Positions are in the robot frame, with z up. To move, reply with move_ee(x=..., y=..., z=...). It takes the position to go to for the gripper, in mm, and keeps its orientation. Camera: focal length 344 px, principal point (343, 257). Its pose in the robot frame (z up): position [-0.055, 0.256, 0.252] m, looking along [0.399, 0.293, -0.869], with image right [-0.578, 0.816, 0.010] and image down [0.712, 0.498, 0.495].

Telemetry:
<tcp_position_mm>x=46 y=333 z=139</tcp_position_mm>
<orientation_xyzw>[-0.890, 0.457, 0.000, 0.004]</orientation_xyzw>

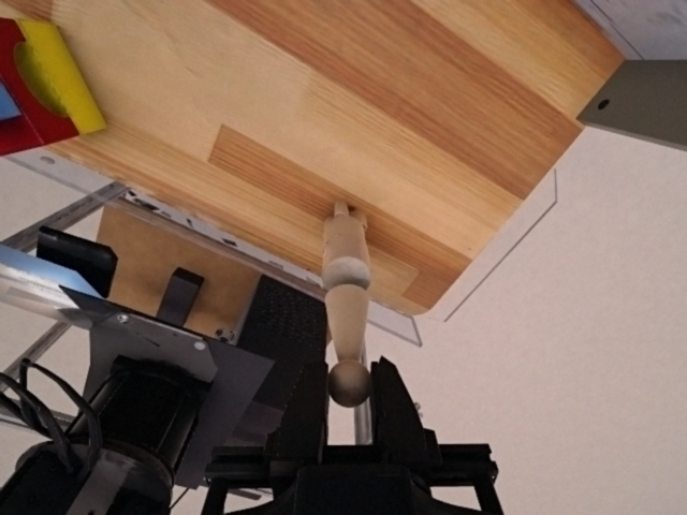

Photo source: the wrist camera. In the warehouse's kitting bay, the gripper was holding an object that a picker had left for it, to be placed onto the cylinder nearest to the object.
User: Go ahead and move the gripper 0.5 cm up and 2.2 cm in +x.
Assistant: move_ee(x=68, y=333, z=144)
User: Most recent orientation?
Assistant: [-0.890, 0.457, 0.000, 0.004]
